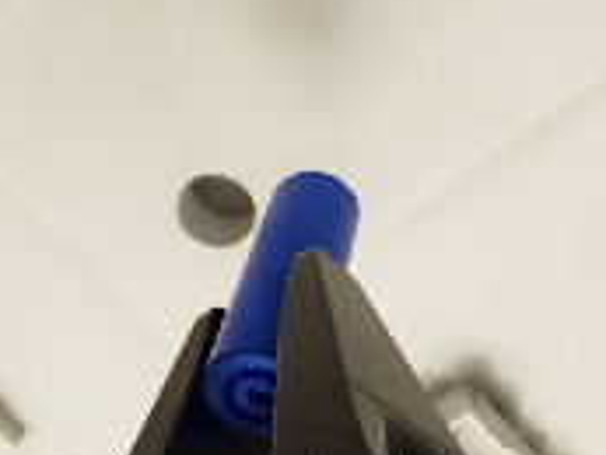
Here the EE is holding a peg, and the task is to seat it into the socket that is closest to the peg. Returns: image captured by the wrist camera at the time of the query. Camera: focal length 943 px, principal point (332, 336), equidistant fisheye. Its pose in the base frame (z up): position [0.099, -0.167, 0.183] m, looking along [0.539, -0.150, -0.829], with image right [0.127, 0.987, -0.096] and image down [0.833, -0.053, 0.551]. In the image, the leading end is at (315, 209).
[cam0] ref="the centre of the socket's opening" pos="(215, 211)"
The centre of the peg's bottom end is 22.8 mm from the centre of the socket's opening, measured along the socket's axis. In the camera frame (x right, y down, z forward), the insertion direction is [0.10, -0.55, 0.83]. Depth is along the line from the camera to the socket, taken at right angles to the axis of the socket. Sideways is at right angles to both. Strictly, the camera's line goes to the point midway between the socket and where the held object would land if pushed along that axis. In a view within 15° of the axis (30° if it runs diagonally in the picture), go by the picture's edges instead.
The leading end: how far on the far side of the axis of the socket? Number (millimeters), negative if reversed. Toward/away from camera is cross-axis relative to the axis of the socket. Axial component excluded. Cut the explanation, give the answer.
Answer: -20
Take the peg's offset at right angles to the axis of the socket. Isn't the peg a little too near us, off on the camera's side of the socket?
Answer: Yes
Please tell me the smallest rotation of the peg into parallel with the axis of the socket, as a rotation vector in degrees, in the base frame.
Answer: [-4, -5, 0]
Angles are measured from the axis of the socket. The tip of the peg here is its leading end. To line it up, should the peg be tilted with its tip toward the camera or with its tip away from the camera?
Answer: Tilt it 6.4° with its tip away from the camera.
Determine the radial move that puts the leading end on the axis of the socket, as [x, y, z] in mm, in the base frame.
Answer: [9.4, -24.8, 0.0]
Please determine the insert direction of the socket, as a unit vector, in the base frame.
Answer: [0.00, 0.00, -1.00]
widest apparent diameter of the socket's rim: 80 px
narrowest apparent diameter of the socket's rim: 71 px
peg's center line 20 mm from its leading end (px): (295, 274)
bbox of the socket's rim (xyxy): [176, 174, 255, 247]
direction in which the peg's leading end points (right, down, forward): [0.14, -0.63, 0.76]
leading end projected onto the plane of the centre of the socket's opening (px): (328, 159)
